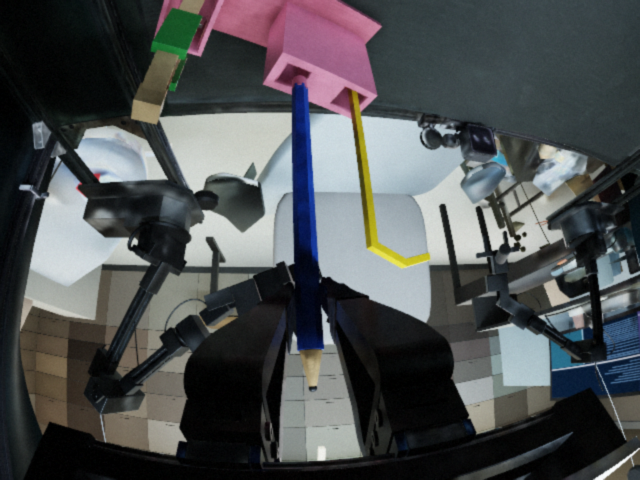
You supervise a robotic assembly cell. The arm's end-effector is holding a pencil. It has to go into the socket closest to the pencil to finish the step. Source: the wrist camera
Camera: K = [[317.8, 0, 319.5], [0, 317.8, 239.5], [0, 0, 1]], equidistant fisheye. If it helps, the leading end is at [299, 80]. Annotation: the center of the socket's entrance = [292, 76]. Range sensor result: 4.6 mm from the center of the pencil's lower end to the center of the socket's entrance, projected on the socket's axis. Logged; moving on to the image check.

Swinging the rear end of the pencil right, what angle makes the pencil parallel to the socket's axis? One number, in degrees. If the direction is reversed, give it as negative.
-1
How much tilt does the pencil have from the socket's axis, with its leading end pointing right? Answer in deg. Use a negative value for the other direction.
-1
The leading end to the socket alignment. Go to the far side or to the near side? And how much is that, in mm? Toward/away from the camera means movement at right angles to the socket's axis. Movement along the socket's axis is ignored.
far side, 0.4 mm
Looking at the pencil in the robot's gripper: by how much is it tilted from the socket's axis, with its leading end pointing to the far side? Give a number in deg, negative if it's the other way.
5
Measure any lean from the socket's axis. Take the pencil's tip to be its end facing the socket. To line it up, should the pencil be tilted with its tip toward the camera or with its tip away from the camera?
Tilt it 5° with its tip toward the camera.
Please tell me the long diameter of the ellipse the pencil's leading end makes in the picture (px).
14 px
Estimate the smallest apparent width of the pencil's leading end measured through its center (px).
11 px
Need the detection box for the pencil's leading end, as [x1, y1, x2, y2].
[292, 74, 306, 86]
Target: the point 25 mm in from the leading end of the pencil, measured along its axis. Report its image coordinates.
[300, 100]
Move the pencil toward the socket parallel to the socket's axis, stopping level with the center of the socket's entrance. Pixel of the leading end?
[299, 76]
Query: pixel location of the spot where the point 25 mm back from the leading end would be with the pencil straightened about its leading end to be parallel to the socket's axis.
[299, 103]
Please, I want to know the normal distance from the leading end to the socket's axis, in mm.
5.0 mm
